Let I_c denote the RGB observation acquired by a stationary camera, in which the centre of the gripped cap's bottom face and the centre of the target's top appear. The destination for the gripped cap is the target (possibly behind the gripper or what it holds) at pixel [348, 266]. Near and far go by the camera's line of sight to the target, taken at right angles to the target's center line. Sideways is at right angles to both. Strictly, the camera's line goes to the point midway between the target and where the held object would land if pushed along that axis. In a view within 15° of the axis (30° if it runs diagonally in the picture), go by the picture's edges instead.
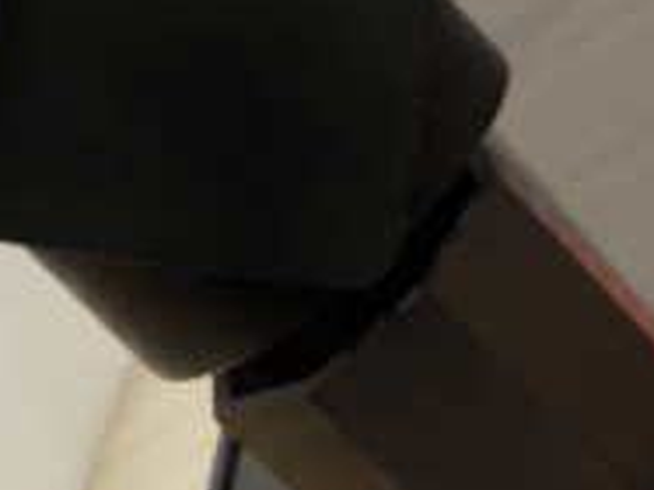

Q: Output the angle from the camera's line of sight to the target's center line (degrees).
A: 71 degrees
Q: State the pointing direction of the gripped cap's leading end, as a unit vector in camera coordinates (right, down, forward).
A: [0.61, 0.72, 0.34]
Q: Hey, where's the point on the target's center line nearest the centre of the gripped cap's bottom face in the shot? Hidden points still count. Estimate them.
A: x=321, y=239
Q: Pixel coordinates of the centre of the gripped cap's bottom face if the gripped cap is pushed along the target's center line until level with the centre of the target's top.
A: x=357, y=239
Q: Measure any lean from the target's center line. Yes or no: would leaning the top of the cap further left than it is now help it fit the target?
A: yes
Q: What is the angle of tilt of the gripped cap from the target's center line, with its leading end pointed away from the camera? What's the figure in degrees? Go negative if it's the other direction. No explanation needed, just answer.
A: -1
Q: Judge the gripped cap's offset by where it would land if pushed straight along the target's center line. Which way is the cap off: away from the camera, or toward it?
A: away
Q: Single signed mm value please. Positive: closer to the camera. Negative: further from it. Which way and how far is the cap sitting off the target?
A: -2.7
